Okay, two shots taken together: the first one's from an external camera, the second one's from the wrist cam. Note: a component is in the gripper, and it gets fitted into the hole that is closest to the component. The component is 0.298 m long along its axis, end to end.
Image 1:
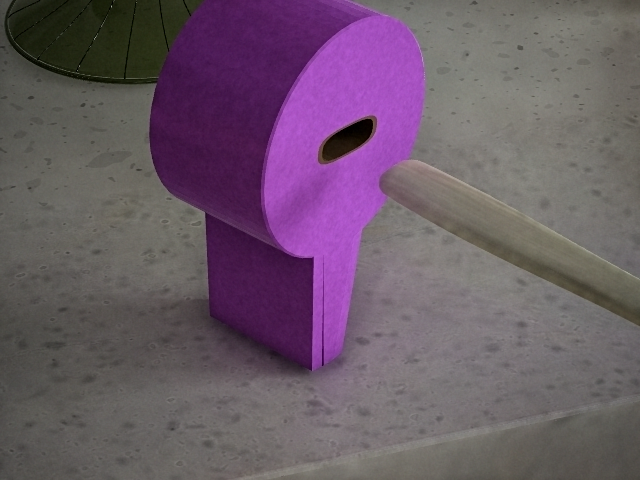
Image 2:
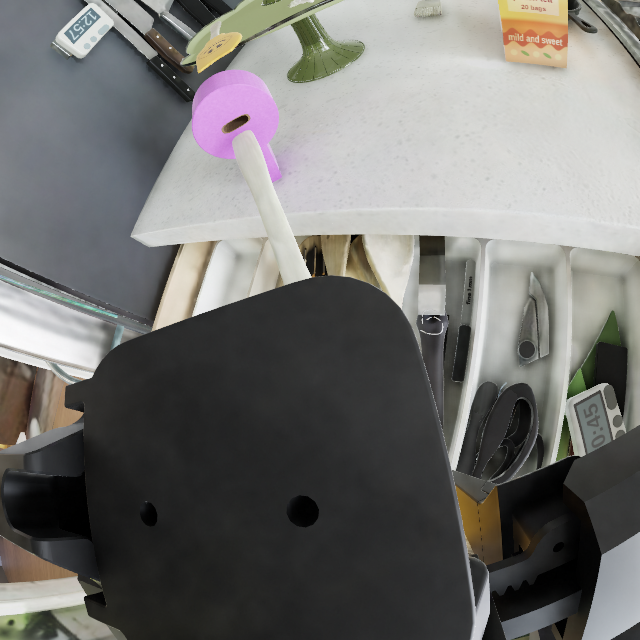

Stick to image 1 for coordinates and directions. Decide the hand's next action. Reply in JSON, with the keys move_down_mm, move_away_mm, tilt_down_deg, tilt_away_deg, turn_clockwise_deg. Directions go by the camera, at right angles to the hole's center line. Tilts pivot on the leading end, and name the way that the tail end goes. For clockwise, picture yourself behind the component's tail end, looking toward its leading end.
{"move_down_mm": -3.1, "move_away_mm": -3.2, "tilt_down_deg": -4, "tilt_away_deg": -4, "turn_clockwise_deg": 0}
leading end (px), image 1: [390, 171]
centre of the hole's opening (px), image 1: [347, 139]
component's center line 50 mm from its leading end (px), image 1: [538, 251]
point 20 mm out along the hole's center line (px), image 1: [403, 164]
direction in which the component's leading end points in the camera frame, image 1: [-0.78, -0.45, 0.45]
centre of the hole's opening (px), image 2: [235, 123]
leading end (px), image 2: [241, 134]
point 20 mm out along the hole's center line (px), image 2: [238, 134]
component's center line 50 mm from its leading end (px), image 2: [254, 171]
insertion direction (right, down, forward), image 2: [-0.28, -0.86, 0.43]
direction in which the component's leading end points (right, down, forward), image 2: [-0.34, -0.87, 0.35]
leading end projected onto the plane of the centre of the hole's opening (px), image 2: [239, 126]
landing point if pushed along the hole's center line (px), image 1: [348, 151]
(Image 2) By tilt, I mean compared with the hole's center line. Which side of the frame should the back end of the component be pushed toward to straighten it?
Left
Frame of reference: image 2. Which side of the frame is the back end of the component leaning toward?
Right
